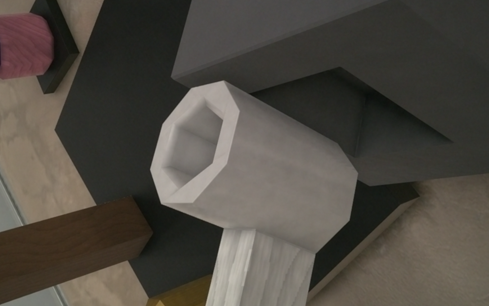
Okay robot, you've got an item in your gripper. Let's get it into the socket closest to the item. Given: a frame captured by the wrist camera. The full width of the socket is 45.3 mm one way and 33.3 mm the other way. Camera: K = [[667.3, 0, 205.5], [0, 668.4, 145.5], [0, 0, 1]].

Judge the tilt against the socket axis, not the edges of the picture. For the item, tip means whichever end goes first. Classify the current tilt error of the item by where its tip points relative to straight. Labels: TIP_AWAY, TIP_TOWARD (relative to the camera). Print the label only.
TIP_TOWARD

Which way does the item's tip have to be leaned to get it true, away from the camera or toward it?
Away
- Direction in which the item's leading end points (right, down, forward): [0.24, -0.93, 0.27]

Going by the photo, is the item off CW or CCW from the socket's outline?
It's off 2° CW.

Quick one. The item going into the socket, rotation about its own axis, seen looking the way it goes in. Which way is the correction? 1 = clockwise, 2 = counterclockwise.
2
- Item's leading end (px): (267, 116)
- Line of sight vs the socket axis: 66°
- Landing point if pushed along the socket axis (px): (271, 99)
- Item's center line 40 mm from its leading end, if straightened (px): (235, 268)
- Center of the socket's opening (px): (348, 118)
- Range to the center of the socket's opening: 17.8 cm

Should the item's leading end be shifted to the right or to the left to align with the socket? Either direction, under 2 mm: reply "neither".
Right

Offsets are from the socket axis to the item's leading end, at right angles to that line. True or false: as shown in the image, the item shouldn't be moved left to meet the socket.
True

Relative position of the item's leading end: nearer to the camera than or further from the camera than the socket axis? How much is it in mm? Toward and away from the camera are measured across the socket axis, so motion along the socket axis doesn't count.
Nearer, 4 mm
